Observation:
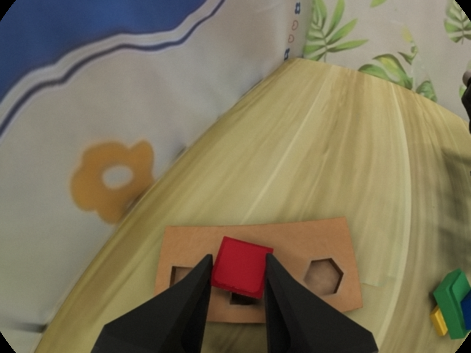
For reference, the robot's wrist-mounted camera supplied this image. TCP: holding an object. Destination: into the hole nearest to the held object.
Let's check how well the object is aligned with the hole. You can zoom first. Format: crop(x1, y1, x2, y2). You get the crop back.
crop(180, 190, 310, 320)
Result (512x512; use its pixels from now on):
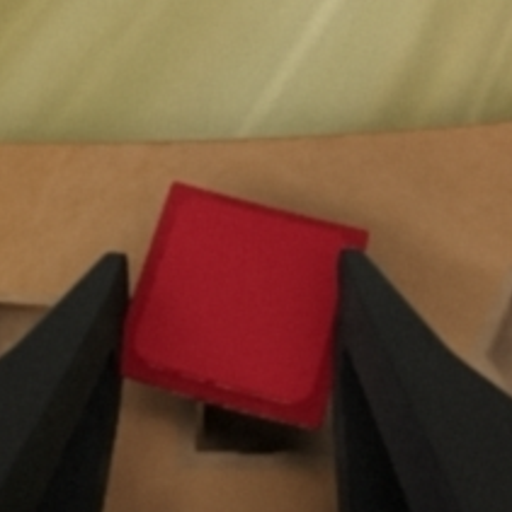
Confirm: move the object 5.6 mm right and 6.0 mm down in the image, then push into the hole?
Not yet. Swing the object's rear end 7 degrees left and 3 degrees up in the image, pivoting on its bottom. Roll it 15 degrees counterclockwise, as seen from its rear end. Then make that move, and guide it straight in.
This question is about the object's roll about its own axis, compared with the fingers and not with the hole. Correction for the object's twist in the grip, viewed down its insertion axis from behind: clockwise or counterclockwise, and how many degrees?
Counterclockwise 13°
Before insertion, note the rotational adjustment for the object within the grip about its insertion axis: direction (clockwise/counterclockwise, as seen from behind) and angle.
Counterclockwise, 13°
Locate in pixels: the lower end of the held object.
[241, 312]
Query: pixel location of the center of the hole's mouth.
[286, 367]
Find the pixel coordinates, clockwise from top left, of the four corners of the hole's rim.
[200, 286], [371, 281], [378, 448], [195, 451]
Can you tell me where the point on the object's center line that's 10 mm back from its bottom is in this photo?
[243, 301]
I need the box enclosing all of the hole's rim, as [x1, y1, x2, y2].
[195, 281, 378, 451]
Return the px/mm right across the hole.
5.4
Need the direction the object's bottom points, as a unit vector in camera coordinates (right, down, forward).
[0.00, 0.59, 0.81]
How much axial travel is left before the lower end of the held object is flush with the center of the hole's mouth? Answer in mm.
Hard to tell when looking along the axis: probably 24 to 40 mm. A look from the side would settle it.
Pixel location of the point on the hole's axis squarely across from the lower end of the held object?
[277, 346]
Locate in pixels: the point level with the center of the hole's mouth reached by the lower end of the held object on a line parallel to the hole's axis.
[255, 339]
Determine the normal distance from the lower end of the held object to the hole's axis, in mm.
8.2
